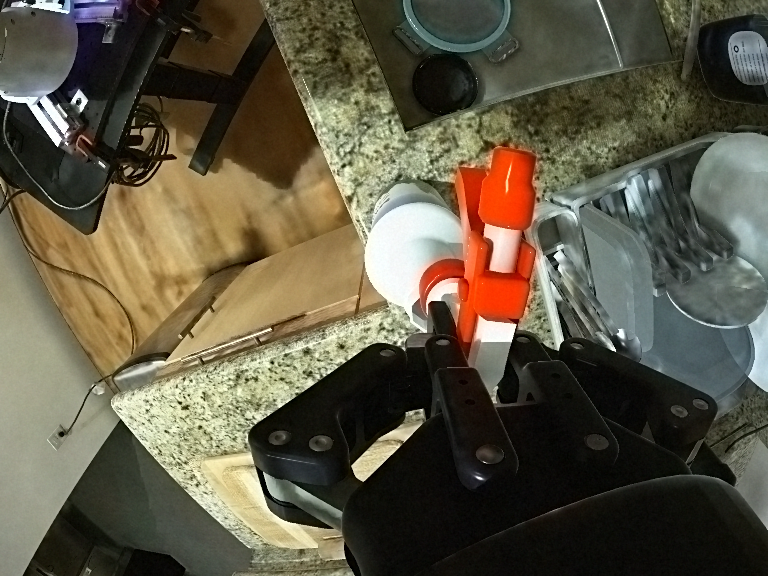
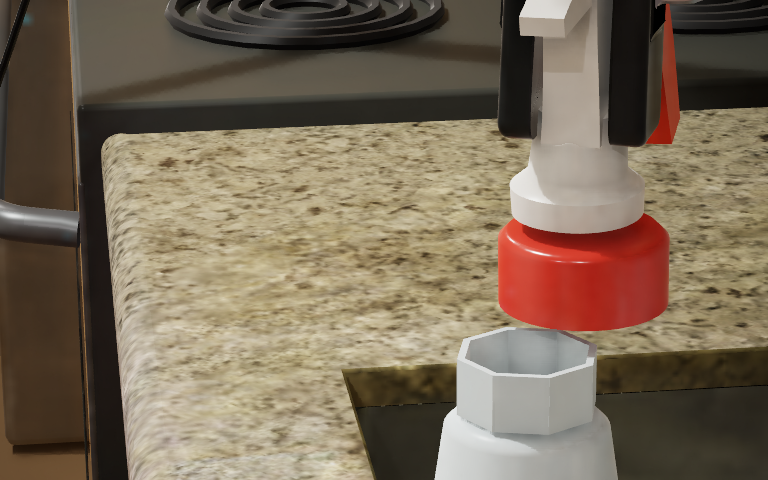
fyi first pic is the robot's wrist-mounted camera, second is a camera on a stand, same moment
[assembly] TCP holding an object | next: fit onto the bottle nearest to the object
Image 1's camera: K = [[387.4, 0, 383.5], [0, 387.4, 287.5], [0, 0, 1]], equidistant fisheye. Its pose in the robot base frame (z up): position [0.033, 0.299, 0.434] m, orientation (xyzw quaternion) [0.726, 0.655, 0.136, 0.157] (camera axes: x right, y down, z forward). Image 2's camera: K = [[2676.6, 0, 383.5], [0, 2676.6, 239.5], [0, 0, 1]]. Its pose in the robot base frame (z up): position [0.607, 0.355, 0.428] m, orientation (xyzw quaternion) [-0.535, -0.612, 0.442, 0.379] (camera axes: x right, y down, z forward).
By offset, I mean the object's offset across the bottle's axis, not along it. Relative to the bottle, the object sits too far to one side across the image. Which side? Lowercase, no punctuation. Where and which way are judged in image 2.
right
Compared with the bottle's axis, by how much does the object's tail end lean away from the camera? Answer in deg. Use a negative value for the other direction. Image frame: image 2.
-1
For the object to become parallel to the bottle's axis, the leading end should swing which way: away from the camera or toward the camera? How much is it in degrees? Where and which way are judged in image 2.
1° toward
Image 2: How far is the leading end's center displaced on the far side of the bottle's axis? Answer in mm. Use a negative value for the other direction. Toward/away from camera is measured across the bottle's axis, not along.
15.2
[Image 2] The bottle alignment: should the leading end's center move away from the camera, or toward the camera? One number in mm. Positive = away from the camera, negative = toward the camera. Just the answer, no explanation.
-15.2
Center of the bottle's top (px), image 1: (432, 311)
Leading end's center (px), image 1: (449, 287)
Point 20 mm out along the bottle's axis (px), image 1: (436, 329)
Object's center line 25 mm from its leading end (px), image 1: (456, 310)
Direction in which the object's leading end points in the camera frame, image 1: [0.01, -0.42, 0.91]
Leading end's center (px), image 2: (583, 300)
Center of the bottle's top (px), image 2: (527, 351)
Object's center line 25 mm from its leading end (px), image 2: (584, 177)
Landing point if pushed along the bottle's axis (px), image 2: (582, 324)
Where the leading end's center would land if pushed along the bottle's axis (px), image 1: (448, 283)
